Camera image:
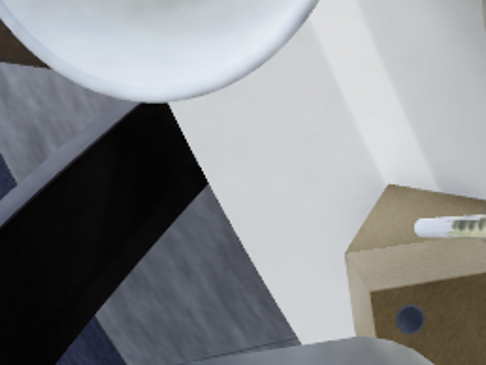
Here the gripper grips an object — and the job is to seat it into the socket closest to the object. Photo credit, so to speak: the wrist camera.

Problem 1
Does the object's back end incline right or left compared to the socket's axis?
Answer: Right
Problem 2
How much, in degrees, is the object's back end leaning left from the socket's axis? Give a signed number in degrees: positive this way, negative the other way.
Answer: -4
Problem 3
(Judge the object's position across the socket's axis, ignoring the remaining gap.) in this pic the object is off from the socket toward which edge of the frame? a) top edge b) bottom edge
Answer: a
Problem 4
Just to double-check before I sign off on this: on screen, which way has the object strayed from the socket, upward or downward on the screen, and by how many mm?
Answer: Upward, 22.3 mm
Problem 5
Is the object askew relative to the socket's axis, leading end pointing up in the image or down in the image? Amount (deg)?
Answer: 12° down
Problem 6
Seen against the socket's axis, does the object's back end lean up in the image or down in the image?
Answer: Up
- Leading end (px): x=423, y=228
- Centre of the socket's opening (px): x=410, y=319
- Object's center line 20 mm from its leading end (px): x=448, y=227
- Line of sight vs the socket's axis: 21°
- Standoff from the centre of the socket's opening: 3.0 mm
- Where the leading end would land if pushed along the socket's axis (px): x=420, y=225
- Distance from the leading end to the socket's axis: 22.9 mm
